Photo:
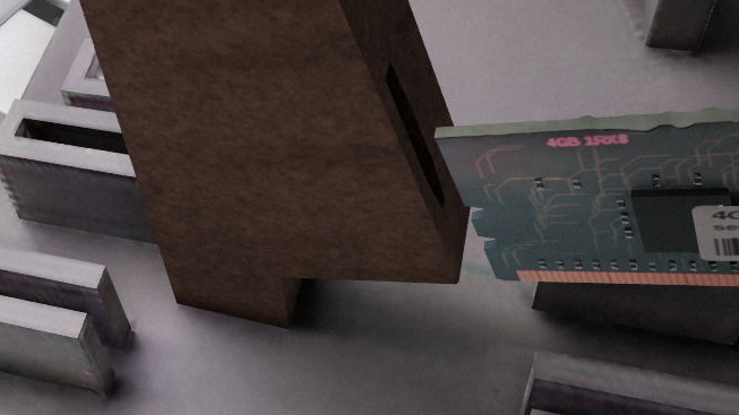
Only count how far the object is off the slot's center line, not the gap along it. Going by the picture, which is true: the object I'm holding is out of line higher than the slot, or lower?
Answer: lower

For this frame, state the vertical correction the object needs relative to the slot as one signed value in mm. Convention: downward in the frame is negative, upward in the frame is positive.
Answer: +9.5 mm

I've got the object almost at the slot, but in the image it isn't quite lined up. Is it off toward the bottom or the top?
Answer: bottom

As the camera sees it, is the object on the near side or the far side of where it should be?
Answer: the near side
